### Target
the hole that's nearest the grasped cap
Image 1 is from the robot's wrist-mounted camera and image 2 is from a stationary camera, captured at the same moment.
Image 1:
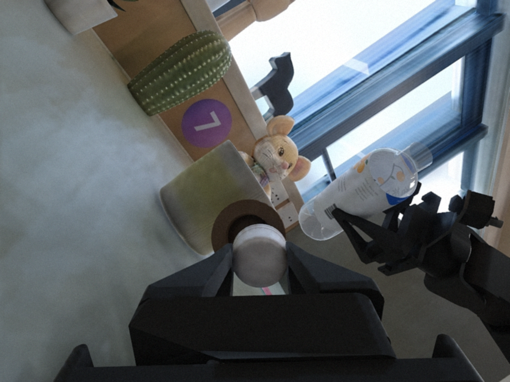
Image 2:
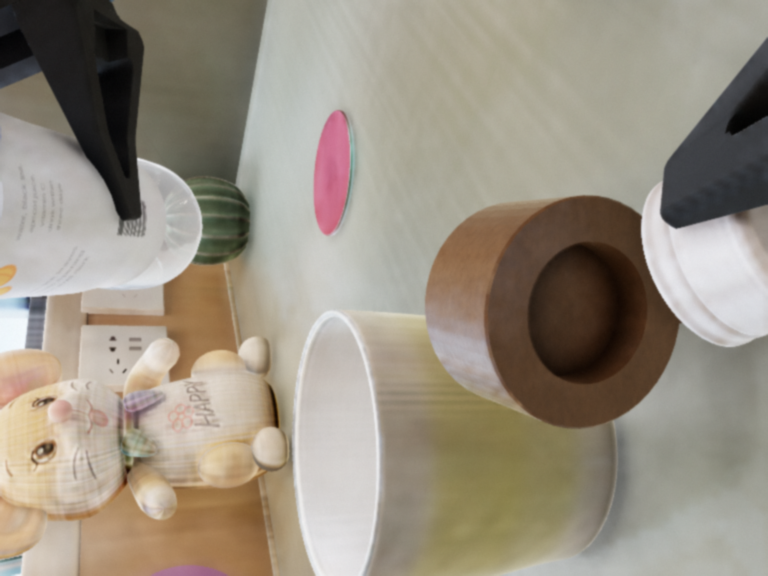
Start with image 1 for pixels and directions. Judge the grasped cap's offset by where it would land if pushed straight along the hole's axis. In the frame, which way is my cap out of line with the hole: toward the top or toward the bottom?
bottom
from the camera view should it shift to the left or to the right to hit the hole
to the left
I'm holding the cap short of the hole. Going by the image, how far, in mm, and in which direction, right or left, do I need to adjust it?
10.6 mm, left
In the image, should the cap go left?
Yes
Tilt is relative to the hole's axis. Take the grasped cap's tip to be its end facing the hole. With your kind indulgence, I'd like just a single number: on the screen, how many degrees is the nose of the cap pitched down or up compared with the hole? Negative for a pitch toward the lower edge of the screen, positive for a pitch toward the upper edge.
+23.5°
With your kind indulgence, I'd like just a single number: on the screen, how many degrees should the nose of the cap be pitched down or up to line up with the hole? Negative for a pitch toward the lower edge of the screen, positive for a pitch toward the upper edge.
-23.5°
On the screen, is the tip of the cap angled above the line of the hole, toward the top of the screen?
Yes
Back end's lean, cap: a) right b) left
a
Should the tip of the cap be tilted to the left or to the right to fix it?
The tip should be tilted to the right.
